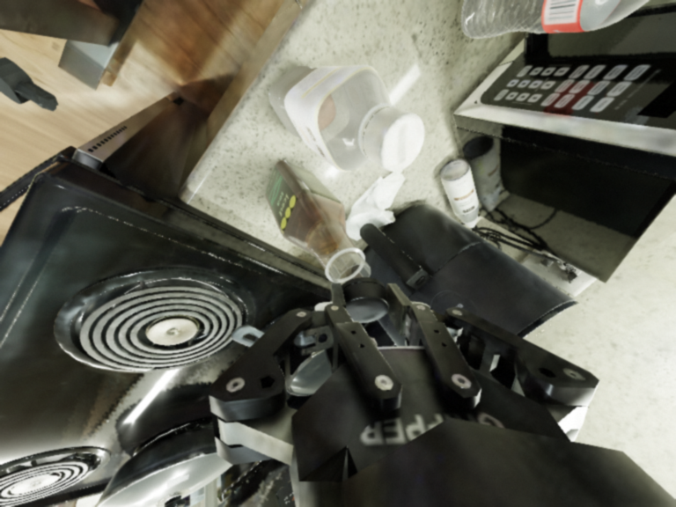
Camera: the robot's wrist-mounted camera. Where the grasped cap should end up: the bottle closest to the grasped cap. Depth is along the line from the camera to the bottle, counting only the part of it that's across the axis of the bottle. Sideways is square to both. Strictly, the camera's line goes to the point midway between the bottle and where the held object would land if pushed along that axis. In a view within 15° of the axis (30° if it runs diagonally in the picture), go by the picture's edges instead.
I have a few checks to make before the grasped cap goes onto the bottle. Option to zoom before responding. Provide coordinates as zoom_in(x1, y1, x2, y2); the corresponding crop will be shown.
zoom_in(300, 230, 400, 330)
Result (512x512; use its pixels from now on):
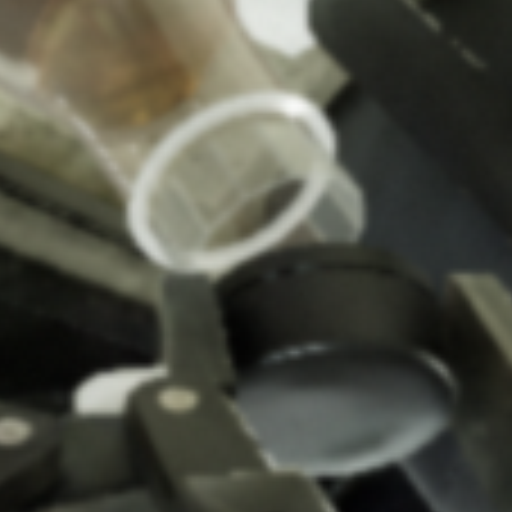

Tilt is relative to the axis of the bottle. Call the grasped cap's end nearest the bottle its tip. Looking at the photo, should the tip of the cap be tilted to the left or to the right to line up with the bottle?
To the left.
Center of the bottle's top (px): (278,249)
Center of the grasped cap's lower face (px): (314,316)
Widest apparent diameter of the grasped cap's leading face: 247 px
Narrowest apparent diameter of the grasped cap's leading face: 141 px
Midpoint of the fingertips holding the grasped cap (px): (320,332)
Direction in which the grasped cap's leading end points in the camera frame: [-0.05, -0.70, 0.71]

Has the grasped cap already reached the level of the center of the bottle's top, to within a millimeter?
No
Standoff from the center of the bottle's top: 13.1 mm
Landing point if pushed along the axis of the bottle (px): (275,259)
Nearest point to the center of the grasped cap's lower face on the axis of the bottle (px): (317,305)
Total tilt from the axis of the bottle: 22 degrees
